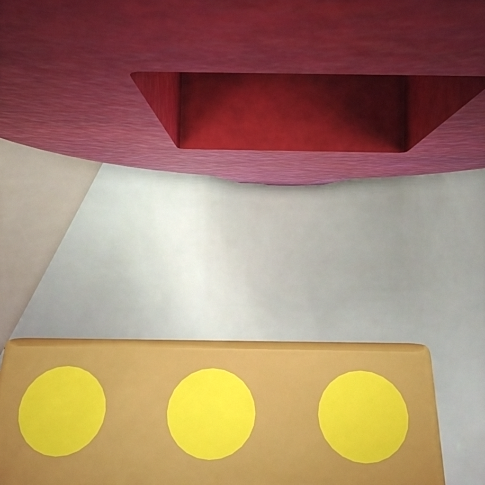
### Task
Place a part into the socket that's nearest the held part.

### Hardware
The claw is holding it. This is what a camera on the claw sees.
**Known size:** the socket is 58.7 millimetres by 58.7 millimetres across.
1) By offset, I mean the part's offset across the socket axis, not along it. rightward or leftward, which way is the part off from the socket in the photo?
leftward

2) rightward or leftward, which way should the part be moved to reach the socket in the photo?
rightward

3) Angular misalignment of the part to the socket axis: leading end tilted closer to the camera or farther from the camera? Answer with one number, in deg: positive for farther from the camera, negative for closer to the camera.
21.0

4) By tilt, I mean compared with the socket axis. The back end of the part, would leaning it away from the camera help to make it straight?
Yes

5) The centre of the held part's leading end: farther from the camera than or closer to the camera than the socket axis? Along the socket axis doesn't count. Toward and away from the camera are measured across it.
closer

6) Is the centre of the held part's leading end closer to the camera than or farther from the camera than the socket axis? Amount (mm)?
closer, 15.3 mm

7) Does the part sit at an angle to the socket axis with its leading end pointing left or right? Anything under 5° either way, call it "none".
none

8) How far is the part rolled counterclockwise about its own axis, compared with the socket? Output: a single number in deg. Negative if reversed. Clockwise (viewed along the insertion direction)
0.8

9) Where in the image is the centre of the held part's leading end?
x=226, y=378

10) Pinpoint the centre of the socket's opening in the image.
x=299, y=121

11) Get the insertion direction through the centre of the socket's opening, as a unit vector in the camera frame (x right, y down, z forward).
[0.02, -1.00, 0.05]

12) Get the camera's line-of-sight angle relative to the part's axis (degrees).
79.3°

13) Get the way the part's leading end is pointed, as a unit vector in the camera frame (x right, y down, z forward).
[0.02, -0.91, 0.40]

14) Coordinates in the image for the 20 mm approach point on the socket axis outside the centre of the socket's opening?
x=297, y=217
